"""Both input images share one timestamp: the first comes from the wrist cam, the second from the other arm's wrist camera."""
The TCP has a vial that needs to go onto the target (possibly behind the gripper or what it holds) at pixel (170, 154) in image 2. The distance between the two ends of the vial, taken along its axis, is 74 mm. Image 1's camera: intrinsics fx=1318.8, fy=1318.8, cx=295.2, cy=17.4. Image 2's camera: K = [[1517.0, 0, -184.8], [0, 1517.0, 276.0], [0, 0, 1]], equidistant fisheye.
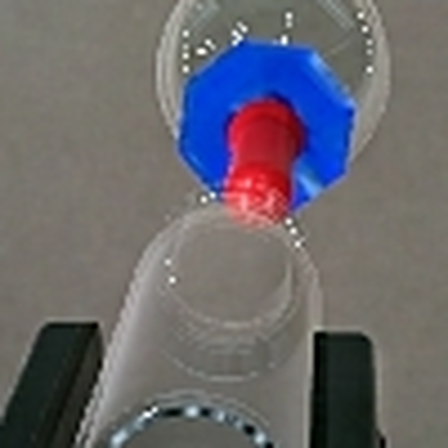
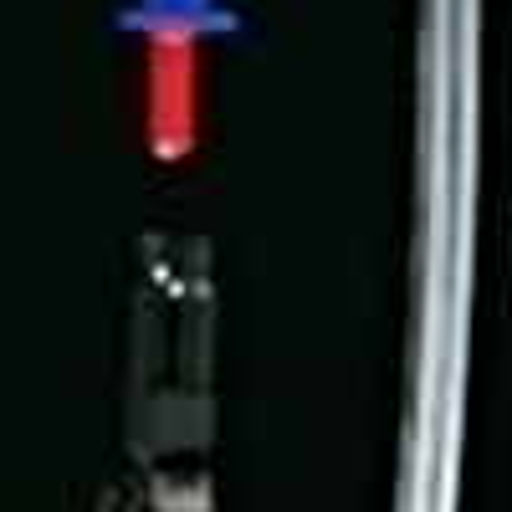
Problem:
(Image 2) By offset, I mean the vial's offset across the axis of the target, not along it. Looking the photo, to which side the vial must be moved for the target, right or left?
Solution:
Left
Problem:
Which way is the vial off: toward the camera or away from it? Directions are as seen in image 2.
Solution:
Toward the camera, 2 mm.
